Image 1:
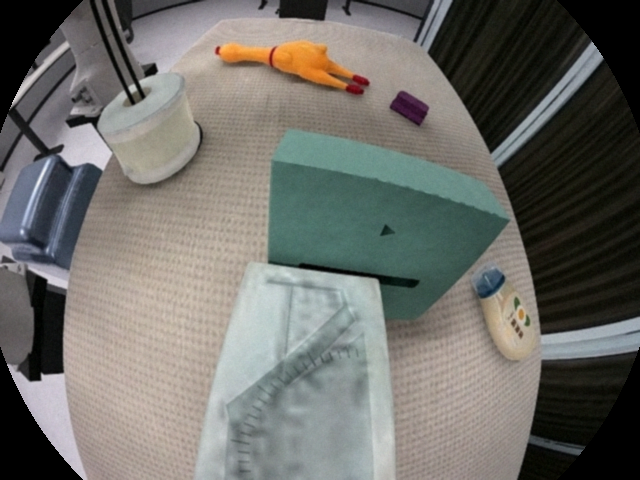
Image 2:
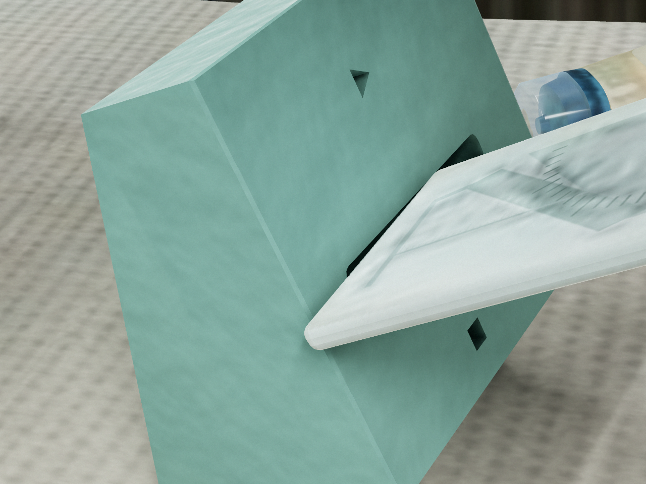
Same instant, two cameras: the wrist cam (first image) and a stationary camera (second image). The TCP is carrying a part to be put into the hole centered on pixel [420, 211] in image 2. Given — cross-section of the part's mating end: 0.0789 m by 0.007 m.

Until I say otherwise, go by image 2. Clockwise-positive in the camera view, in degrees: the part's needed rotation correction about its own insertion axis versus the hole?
2°
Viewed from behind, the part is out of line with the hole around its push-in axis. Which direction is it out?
Counterclockwise
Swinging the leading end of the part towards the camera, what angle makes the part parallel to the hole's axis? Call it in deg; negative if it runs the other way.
3
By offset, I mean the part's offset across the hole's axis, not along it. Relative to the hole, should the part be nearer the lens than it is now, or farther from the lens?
Farther
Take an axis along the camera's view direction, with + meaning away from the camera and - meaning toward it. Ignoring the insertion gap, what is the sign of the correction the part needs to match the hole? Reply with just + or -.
+
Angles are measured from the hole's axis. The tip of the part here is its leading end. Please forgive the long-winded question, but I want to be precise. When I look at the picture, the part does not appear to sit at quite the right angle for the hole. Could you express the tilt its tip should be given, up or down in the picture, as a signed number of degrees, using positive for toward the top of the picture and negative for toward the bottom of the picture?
+5°
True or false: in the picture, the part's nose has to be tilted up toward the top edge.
True
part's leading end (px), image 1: (314, 272)
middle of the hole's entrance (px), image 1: (362, 277)
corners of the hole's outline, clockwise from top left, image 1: (298, 262), (421, 280), (414, 288), (297, 272)
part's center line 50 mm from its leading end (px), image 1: (306, 351)
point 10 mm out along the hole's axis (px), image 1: (363, 290)
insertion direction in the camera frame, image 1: [0.06, -0.72, 0.69]
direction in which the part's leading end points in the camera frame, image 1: [0.06, -0.64, 0.77]
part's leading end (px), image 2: (377, 255)
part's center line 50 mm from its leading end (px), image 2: (533, 208)
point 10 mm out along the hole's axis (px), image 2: (450, 205)
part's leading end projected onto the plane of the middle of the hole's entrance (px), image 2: (363, 257)
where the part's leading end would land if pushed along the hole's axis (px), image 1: (314, 266)
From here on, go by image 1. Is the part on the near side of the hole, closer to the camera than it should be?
Yes
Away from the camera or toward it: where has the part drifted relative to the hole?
Toward it
